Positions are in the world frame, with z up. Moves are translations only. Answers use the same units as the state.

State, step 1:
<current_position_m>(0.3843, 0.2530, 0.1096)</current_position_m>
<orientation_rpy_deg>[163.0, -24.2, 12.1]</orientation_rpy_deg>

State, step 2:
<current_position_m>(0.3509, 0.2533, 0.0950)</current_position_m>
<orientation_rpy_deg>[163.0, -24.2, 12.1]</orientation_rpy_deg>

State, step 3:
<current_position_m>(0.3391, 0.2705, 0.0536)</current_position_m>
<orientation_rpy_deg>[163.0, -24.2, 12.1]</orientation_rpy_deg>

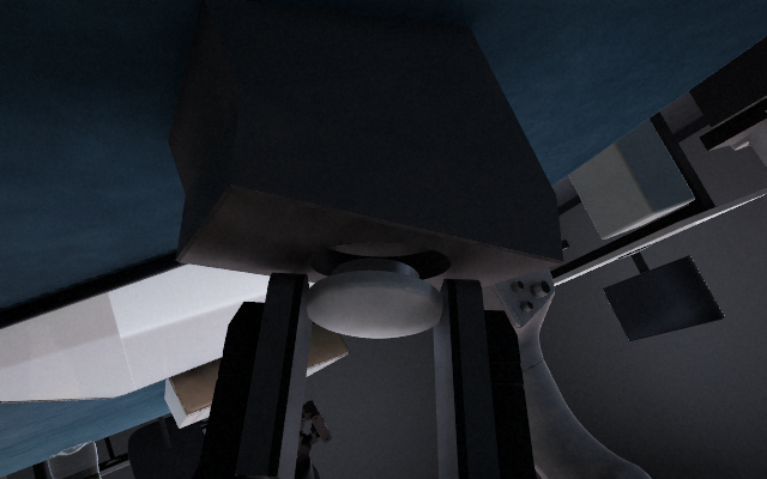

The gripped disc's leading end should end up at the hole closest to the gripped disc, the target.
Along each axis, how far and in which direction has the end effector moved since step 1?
(-0.0452, 0.0175, -0.0560)

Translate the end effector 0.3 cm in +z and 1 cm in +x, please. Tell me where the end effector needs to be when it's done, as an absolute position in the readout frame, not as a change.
(0.3491, 0.2705, 0.0566)
